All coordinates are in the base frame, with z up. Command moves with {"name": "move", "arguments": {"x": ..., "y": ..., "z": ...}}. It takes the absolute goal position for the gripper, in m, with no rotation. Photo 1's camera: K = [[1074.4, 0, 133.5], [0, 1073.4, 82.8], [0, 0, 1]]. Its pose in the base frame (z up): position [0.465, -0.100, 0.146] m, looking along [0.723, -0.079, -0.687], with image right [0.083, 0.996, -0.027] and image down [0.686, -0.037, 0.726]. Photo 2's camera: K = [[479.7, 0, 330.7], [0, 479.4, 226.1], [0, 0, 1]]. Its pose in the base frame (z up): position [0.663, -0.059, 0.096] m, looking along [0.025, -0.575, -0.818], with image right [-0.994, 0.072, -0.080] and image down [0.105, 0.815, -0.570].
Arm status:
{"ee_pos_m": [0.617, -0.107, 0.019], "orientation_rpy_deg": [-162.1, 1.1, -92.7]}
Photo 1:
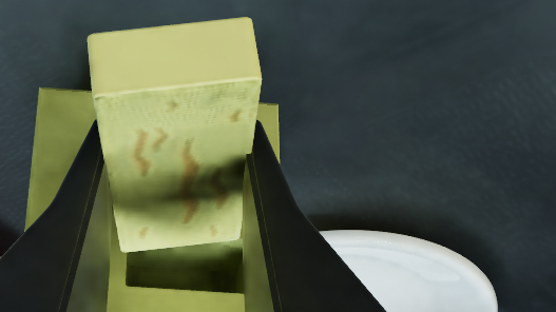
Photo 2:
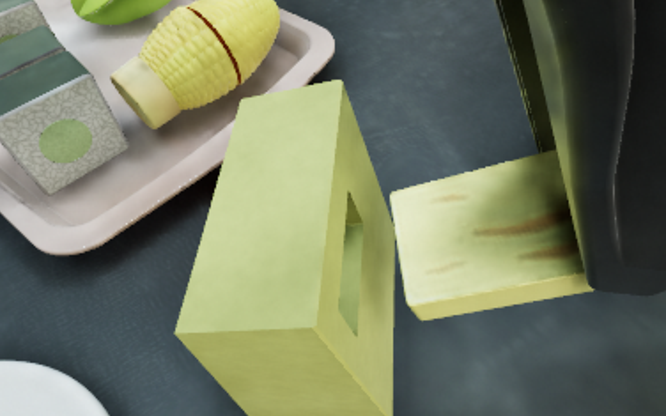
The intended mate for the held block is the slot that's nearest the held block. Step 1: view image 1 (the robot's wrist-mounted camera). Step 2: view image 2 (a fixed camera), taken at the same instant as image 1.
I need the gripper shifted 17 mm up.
{"name": "move", "arguments": {"x": 0.617, "y": -0.107, "z": 0.036}}
